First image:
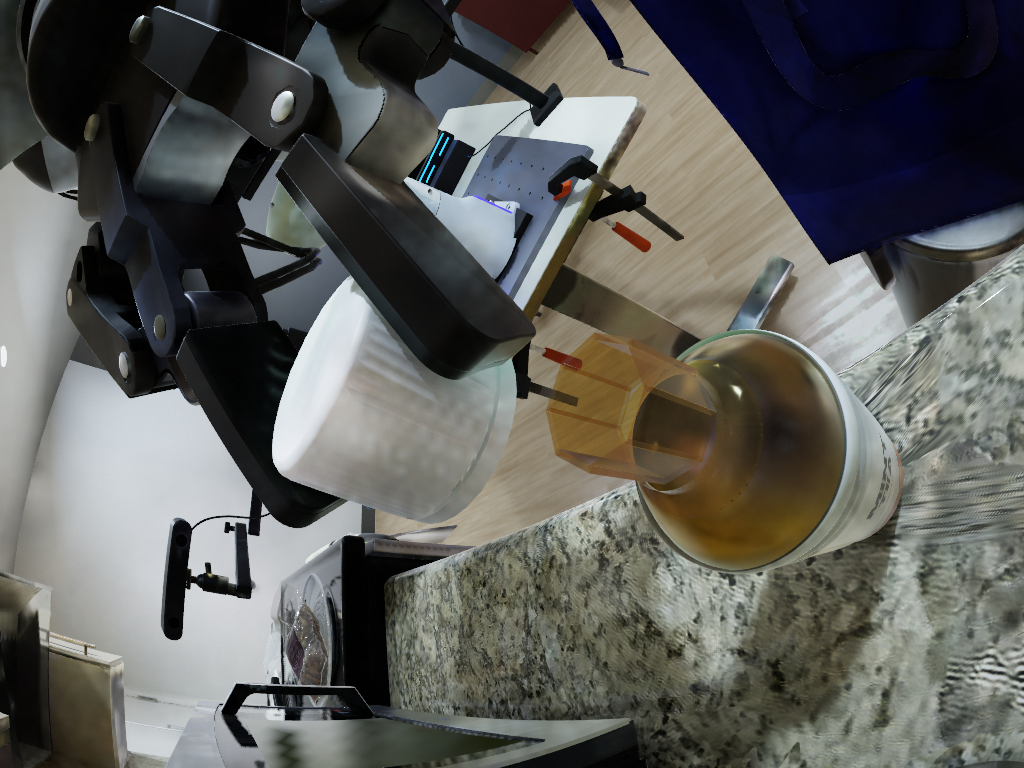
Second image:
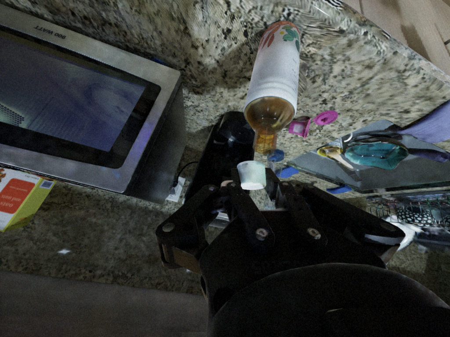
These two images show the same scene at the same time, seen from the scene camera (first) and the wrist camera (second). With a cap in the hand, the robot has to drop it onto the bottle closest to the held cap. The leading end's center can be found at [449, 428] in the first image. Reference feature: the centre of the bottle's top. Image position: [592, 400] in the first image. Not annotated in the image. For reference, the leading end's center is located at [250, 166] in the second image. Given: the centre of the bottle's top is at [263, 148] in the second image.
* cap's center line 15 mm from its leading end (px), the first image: [368, 394]
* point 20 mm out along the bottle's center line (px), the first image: [502, 372]
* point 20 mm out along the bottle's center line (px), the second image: [261, 163]
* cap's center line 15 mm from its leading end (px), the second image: [250, 178]
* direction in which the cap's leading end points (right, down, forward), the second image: [0.05, -0.92, 0.38]
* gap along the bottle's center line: 24.2 mm
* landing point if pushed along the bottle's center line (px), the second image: [253, 148]
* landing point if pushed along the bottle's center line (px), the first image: [561, 451]
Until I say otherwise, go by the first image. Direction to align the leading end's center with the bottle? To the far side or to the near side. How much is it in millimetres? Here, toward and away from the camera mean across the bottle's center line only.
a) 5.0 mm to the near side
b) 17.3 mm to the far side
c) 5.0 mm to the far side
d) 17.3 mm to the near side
a
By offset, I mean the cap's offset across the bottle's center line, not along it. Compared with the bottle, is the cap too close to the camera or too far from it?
Too far
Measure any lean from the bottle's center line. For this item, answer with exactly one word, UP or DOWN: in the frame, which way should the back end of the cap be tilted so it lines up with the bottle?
DOWN
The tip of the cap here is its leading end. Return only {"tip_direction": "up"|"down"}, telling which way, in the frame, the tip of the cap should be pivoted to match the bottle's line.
{"tip_direction": "up"}
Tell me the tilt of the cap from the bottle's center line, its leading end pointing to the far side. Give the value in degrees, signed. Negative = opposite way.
4.8
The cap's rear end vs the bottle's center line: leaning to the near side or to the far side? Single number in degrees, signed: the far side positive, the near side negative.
-4.8
